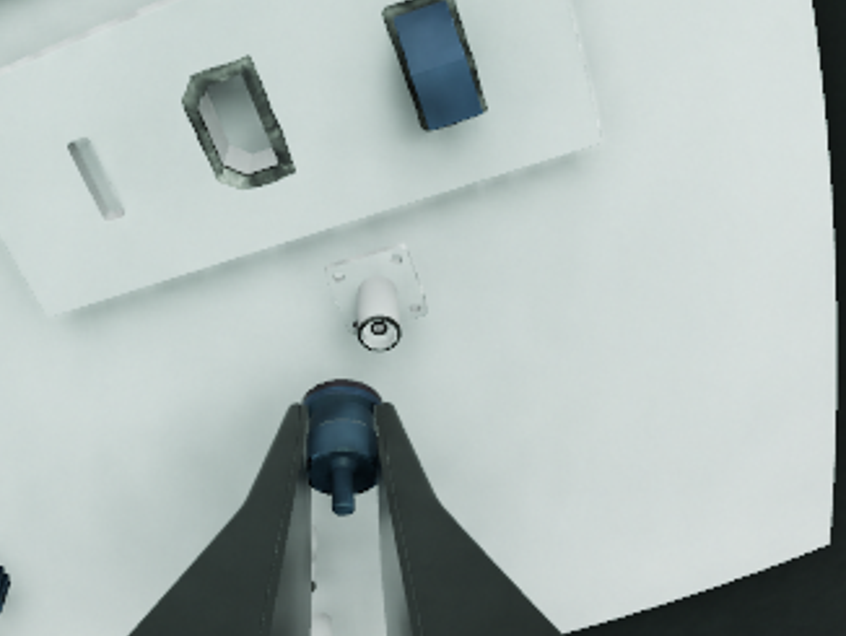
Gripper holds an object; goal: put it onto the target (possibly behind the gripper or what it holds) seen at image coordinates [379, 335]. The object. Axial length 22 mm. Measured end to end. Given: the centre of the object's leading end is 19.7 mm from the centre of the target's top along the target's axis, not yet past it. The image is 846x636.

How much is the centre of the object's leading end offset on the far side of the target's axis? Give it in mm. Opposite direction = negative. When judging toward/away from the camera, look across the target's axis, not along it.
0.6
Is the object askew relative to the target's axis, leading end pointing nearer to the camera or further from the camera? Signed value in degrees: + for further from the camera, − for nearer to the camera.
-9
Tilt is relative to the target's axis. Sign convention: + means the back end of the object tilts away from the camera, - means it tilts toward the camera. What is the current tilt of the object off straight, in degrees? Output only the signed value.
+9
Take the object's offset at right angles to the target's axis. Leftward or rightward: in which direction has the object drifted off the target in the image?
Leftward
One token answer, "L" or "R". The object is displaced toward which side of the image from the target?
L
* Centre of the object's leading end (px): (342, 405)
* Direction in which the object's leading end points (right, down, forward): [-0.05, -0.59, 0.81]
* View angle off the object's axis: 49°
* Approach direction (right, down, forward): [-0.04, -0.46, 0.89]
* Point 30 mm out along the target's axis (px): (385, 442)
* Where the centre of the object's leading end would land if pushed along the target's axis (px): (342, 338)
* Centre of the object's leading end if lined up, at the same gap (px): (383, 401)
